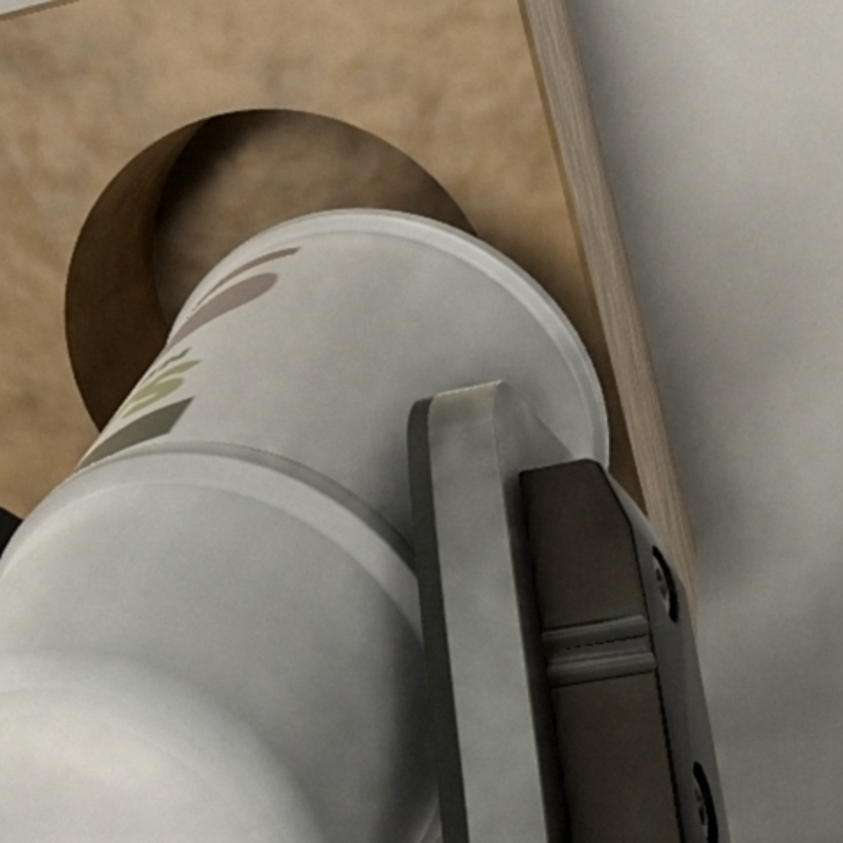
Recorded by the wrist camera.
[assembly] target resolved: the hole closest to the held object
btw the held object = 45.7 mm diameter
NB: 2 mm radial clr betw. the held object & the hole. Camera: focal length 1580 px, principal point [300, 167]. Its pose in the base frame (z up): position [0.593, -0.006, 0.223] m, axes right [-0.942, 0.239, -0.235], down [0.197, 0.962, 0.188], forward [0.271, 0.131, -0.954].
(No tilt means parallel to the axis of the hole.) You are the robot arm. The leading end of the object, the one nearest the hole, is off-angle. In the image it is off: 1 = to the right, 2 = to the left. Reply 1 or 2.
1
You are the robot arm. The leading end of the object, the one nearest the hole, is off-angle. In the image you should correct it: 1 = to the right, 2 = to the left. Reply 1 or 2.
2
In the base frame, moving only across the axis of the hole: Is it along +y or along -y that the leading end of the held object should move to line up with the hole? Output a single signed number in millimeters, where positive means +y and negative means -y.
-8.1
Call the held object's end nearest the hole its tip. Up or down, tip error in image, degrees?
Up 4°
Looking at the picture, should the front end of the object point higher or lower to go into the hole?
lower
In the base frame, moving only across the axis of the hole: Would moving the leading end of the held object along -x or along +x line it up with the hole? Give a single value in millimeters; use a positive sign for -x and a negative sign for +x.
-12.1
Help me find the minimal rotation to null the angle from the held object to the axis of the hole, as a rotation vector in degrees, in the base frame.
[3, -4, 0]
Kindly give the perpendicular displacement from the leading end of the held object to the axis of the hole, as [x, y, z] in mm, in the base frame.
[12.1, -8.1, 0.0]
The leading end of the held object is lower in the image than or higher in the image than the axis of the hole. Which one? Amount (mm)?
lower, 4.8 mm
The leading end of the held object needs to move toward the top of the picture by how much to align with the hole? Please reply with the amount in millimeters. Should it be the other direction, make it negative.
4.8
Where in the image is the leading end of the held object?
[378, 426]
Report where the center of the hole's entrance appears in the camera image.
[277, 333]
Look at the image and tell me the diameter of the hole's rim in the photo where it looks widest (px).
456 px
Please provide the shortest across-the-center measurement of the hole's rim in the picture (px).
421 px
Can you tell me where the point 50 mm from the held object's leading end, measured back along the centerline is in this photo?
[205, 708]
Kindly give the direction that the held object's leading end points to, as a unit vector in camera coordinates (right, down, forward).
[0.29, -0.25, 0.92]
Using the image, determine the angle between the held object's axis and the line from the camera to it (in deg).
28 degrees
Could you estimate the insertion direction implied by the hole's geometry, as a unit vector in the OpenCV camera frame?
[0.24, -0.19, 0.95]
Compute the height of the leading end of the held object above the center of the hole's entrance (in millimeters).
12.7 mm
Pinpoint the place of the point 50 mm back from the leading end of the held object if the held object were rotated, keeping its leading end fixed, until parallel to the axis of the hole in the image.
[244, 672]
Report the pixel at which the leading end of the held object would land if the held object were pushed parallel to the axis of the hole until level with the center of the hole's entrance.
[401, 385]
